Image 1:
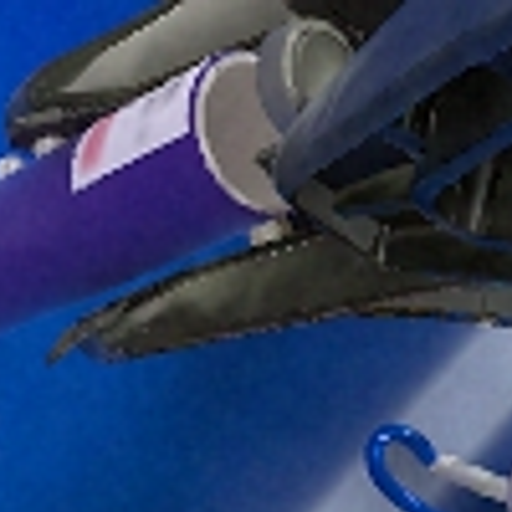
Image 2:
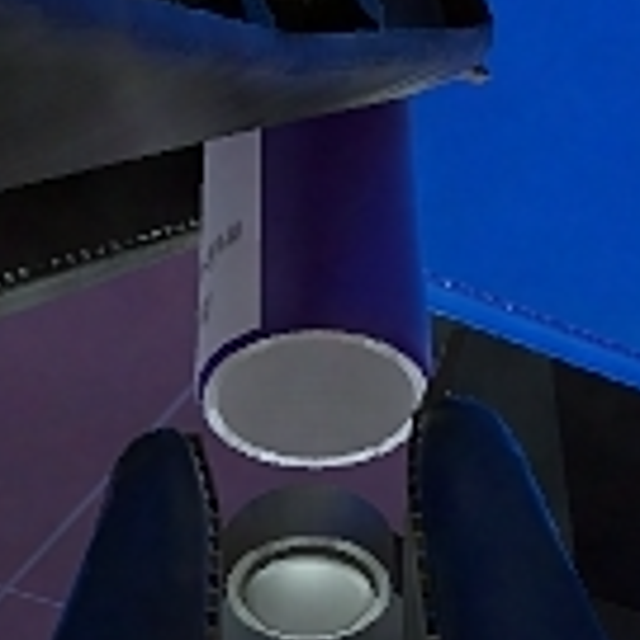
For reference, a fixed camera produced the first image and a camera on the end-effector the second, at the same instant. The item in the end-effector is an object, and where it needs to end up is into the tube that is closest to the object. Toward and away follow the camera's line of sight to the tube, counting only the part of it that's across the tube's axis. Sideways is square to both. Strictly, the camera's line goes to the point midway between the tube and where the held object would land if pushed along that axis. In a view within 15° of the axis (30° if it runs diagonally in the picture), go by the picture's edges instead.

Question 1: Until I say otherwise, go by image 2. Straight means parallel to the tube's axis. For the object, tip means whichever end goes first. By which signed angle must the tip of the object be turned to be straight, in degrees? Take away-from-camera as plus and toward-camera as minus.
-6.3°

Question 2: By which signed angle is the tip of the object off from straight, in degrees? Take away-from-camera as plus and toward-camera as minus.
+6.3°

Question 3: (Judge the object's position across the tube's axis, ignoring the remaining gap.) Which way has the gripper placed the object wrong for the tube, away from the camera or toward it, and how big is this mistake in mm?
Away from the camera, 1.7 mm.
